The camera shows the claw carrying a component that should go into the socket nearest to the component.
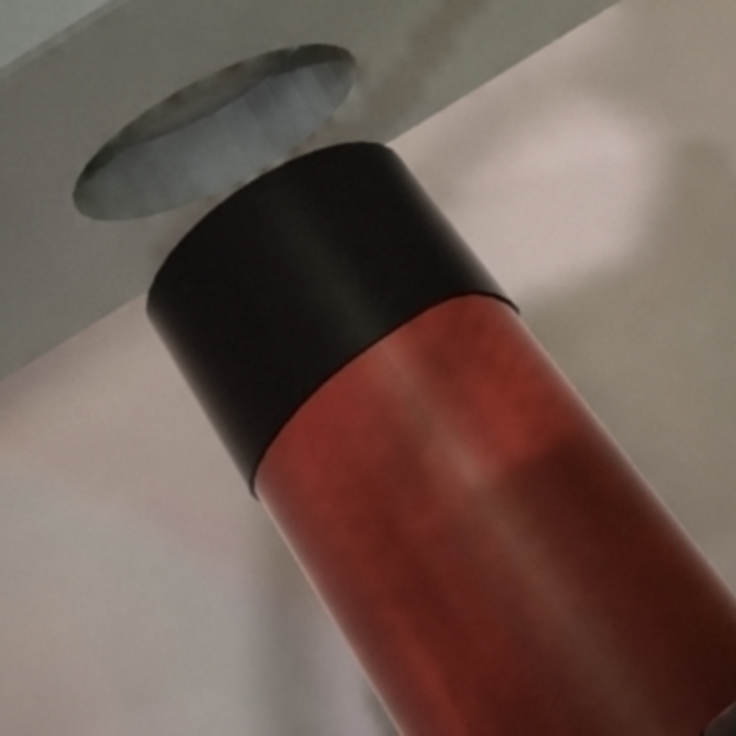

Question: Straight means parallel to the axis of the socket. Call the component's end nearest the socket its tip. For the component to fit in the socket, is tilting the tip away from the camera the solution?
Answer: No

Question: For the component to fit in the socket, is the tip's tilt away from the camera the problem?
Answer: Yes

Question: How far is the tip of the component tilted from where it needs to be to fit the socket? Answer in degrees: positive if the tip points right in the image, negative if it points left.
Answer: -5.2°

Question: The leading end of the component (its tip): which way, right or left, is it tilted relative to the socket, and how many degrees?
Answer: Left, 5.2°

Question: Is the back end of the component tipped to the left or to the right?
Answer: right
